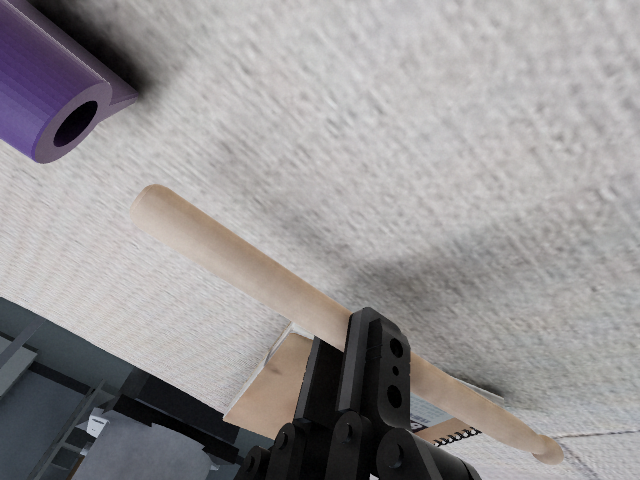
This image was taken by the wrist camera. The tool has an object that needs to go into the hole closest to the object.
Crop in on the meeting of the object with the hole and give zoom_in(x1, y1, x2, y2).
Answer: zoom_in(0, 0, 360, 360)
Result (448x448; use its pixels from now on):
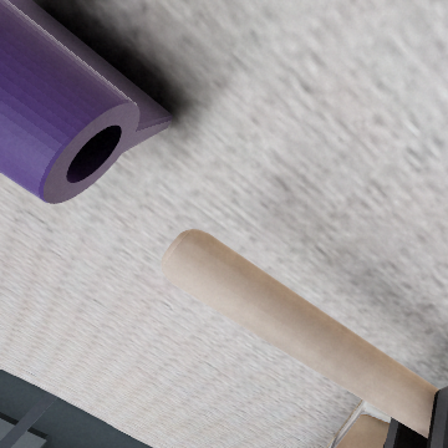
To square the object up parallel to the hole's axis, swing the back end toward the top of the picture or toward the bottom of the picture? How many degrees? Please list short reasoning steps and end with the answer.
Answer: Leading end at [171, 245]
50 mm back along its center line: [339, 350]
If it were straight, that would be at [333, 359]
The difference has a component of 10.5 px toward the top of the picture
At about 3.61 px/mm, that's 10.5 / 3.61 = 2.9 mm
Its back end leans asin(2.9 / 50) = 3° that way, so its leading end points toward the bottom of the picture
Final answer: down, 3°
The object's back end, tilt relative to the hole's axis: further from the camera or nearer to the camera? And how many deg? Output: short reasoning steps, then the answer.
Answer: If it were straight, the object would be seen about 85° from end-on
It's seen about 84° from end-on
Its back end leans 85 - 84 = 1° nearer to the camera, so its leading end points further from the camera
Final answer: nearer, 1°
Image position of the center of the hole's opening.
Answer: [95, 154]
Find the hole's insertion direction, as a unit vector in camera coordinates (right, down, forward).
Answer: [-0.72, -0.59, -0.35]
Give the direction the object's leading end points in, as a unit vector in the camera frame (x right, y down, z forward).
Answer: [-0.76, -0.55, -0.35]
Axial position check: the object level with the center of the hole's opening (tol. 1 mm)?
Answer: no
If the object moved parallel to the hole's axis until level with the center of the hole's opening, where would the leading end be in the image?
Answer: [74, 177]
